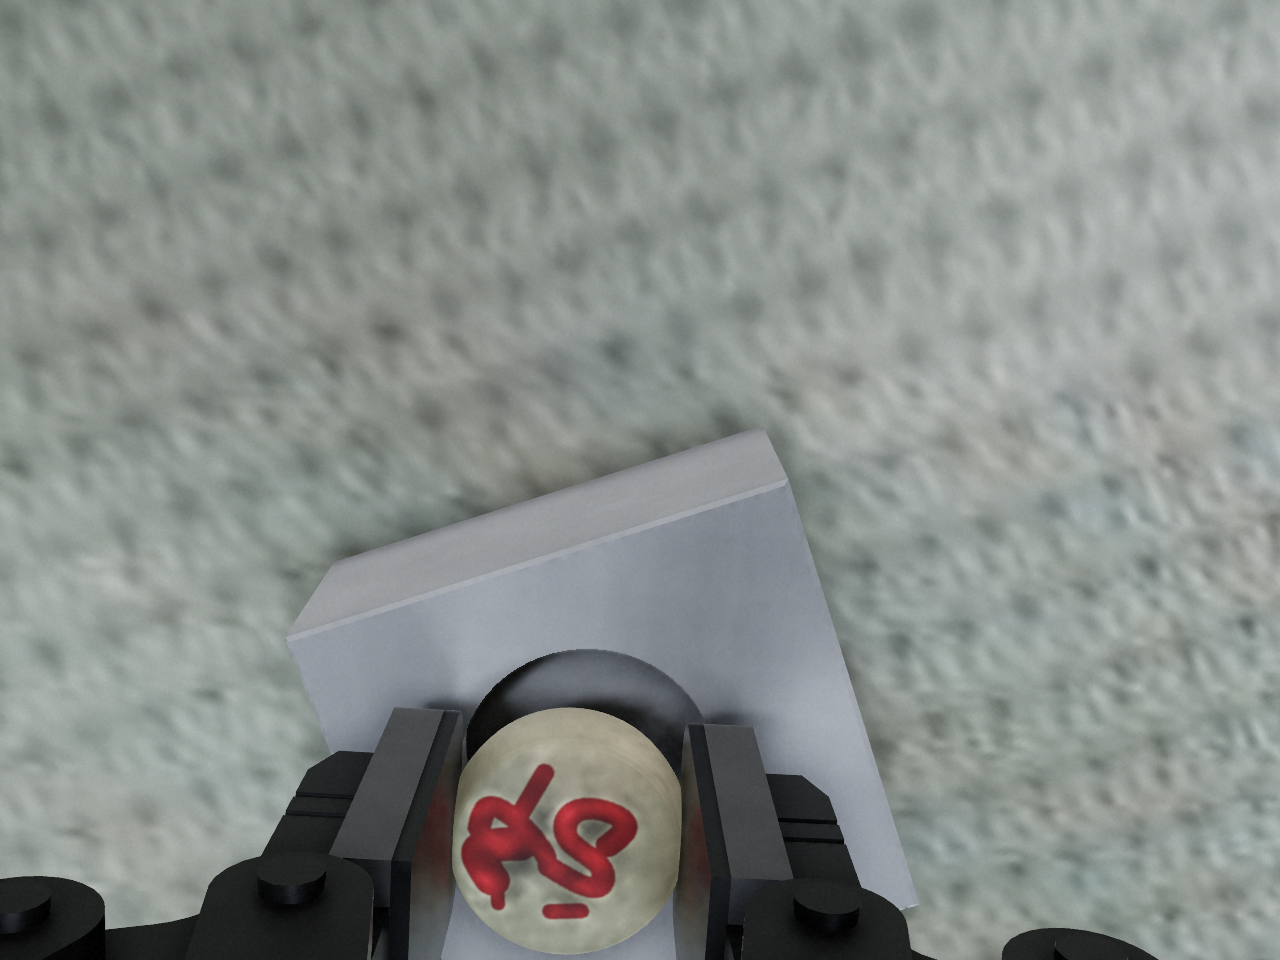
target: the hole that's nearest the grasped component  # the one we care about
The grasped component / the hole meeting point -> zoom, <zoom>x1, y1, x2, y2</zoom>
<zoom>330, 420, 870, 960</zoom>
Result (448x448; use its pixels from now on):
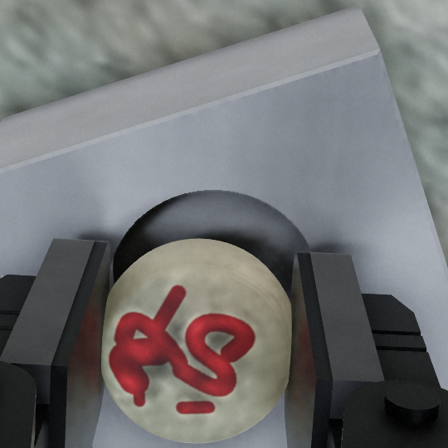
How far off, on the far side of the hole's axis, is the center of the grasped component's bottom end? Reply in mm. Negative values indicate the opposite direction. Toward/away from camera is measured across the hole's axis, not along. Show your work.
Leading end at [198, 321], hole at [213, 290]
Gap along the axis ≈ 0.2 mm
Pushed straight in, it lands at [198, 320]
Its miss has a component of 31.1 px away from the camera
Scale that way ≈ 7.15 px/mm
Offset = 31.1 / 7.15 = 4.3 mm
Final answer: 4.3
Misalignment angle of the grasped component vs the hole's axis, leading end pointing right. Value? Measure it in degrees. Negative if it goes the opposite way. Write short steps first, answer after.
Leading end at [198, 321]
10 mm back along its center line: [196, 356]
If it were straight, that would be at [196, 357]
The difference has a component of 0.2 px right
At about 8.21 px/mm, that's 0.2 / 8.21 = 0.0 mm
Its rear end leans asin(0.0 / 10) = 0° that way
Final answer: 0
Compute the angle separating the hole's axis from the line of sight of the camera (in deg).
24
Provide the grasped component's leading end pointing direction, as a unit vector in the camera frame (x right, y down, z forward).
[-0.02, -0.22, 0.98]
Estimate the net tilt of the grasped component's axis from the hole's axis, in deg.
1
